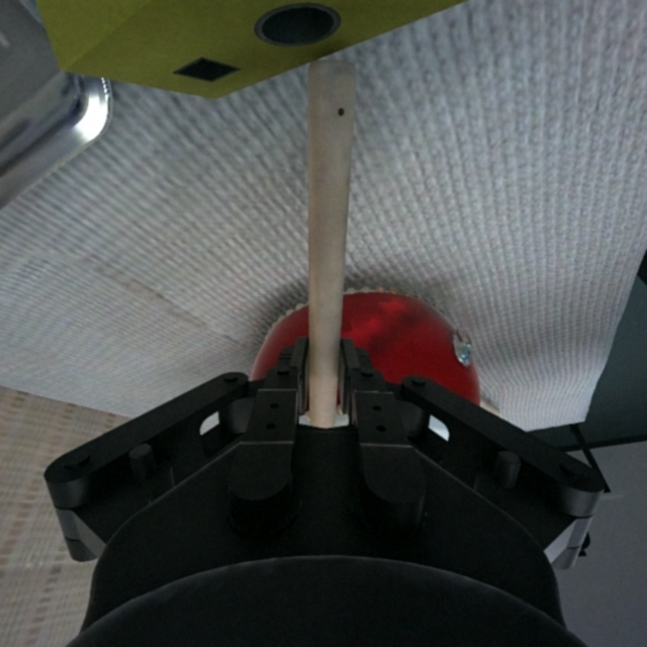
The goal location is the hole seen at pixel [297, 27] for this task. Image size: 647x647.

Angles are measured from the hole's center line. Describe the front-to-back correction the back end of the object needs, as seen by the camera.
Leaning toward the camera

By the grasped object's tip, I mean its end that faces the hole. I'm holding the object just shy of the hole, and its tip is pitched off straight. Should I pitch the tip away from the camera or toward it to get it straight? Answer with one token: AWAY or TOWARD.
AWAY

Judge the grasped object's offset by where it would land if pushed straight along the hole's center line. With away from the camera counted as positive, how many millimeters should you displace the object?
-15.7 mm

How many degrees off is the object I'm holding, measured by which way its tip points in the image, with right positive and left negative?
7°

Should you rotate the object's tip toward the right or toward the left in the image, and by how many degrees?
Toward the left, 7°

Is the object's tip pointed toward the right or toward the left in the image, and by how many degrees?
Toward the right, 7°

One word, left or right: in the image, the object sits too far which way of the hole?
right

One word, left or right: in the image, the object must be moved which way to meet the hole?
left
